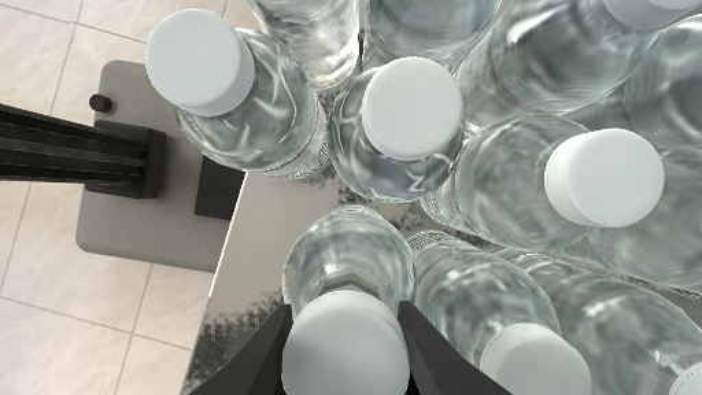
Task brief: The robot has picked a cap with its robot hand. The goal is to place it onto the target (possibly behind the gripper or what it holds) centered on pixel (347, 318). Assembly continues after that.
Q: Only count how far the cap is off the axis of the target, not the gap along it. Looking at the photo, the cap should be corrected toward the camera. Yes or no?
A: Yes

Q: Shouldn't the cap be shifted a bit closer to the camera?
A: Yes
